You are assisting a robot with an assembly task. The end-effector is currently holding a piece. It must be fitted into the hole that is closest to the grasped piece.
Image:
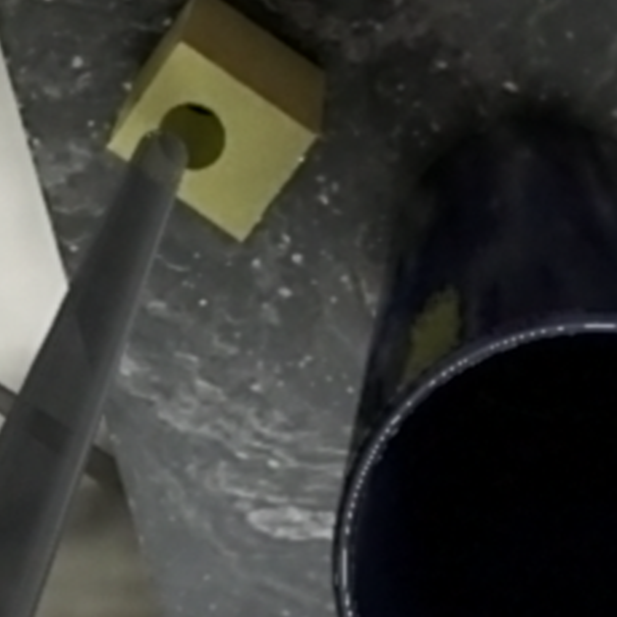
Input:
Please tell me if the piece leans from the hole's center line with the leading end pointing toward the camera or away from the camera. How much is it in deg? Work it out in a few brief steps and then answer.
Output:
If it were straight, the piece would be seen about 21° from end-on
It's seen about 13° from end-on
Its rear end leans 21 - 13 = 8° toward the camera, so its leading end points away from the camera
So: Away, 8 degrees

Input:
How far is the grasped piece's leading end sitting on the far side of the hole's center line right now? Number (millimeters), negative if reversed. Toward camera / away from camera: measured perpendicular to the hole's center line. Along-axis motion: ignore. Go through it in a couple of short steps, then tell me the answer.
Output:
Leading end at (160, 156), hole at (191, 136)
Gap along the axis ≈ 8.6 mm
Pushed straight in, it lands at (166, 139)
Its miss has a component of 11.3 px away from the camera
Scale that way ≈ 5.46 px/mm
Offset = 11.3 / 5.46 = 2.1 mm
So: 2.1

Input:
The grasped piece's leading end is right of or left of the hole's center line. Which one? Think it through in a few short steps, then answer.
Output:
Leading end at (160, 156), hole at (191, 136)
Gap along the axis ≈ 8.6 mm
Pushed straight in, it lands at (166, 139)
Its miss has a component of 23.2 px left
Scale that way ≈ 5.67 px/mm
Offset = 23.2 / 5.67 = 4.1 mm
So: Left
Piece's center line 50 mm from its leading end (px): (130, 230)
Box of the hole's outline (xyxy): [157, 102, 225, 170]
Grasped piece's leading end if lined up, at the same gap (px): (186, 153)
